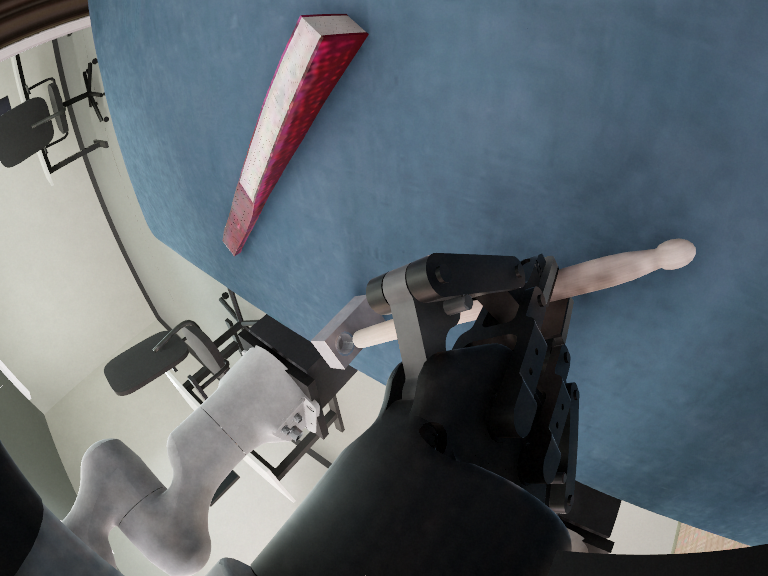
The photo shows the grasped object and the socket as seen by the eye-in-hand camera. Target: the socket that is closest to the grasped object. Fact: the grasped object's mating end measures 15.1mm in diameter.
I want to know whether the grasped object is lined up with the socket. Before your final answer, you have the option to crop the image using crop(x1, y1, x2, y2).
crop(310, 280, 410, 380)
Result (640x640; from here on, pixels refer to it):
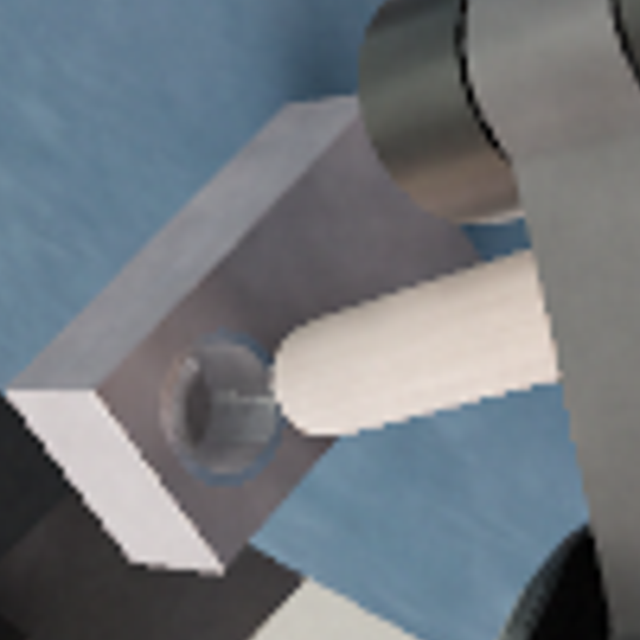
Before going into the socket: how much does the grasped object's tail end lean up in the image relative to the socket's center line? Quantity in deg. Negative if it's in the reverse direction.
8
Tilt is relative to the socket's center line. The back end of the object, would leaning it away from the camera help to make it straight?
Yes
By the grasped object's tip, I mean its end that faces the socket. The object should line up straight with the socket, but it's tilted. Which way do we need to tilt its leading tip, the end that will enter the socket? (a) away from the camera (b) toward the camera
b
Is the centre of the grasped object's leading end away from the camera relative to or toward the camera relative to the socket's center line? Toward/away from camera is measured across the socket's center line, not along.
Away
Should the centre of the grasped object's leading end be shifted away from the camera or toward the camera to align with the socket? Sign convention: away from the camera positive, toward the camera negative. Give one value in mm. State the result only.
-5.2
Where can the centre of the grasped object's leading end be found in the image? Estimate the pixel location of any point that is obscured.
[312, 382]
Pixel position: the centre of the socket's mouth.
[225, 407]
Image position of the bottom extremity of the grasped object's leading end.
[316, 436]
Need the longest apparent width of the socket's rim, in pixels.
131
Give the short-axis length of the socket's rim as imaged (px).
104
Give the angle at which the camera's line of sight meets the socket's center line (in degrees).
37
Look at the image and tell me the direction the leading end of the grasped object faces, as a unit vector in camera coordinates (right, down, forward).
[-0.64, 0.25, 0.73]
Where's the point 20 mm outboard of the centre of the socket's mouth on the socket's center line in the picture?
[323, 410]
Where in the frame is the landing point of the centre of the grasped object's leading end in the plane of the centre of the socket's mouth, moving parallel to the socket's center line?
[258, 381]
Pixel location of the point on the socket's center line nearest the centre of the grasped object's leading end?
[279, 409]
